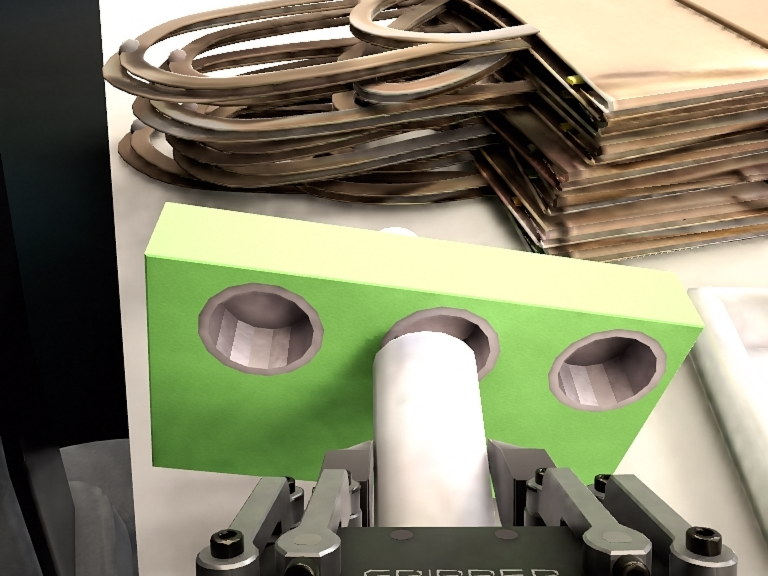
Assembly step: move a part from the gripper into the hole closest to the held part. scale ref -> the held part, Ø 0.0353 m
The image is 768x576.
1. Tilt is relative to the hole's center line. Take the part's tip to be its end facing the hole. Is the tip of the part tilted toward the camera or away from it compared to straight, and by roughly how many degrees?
Toward the camera, 10°
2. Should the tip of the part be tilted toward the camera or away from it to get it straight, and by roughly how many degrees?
Away from the camera, 10°
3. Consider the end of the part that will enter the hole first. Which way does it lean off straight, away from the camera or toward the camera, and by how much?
Toward the camera, 10°
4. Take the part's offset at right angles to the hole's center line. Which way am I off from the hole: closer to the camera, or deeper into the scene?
Closer to the camera.
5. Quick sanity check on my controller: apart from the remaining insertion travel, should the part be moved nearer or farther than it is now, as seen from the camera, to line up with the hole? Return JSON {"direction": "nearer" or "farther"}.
{"direction": "farther"}
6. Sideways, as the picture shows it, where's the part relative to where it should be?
Too far left
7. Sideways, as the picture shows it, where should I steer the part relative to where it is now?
Further right
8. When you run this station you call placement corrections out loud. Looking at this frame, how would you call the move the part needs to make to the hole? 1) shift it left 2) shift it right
2
